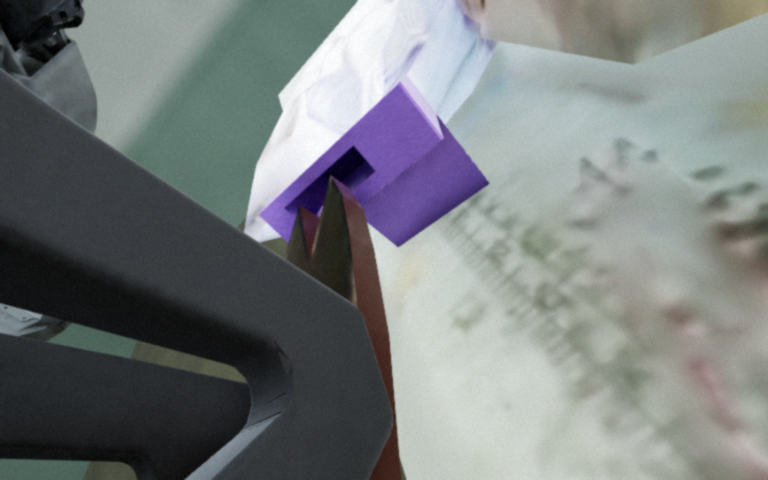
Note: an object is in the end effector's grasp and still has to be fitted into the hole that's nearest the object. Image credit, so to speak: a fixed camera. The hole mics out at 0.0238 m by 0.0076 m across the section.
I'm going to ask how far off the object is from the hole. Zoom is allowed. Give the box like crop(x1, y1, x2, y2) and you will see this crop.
crop(230, 110, 440, 320)
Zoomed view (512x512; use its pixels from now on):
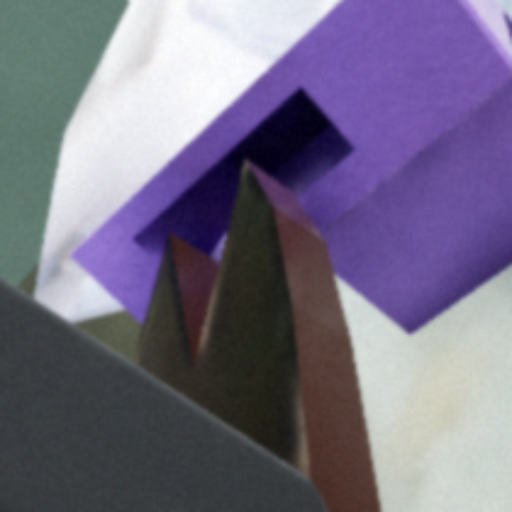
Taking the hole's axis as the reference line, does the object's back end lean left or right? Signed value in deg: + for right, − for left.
+11
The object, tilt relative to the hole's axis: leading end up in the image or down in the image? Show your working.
Leading end at [231, 210]
20 mm back along its center line: [226, 375]
If it were straight, that would be at [163, 306]
The difference has a component of 76.7 px down in the image
At about 11.69 px/mm, that's 76.7 / 11.69 = 6.6 mm
Its back end leans asin(6.6 / 20) = 19° that way, so its leading end points up in the image
Answer: Up
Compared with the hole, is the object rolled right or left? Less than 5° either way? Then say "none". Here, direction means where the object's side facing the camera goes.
none
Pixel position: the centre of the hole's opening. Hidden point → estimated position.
[239, 196]
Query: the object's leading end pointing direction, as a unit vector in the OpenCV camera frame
[-0.10, -0.73, 0.68]
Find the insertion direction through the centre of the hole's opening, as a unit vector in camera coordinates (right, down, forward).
[0.09, -0.46, 0.88]
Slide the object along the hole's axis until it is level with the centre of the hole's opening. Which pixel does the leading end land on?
[240, 197]
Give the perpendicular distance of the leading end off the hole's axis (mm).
0.2
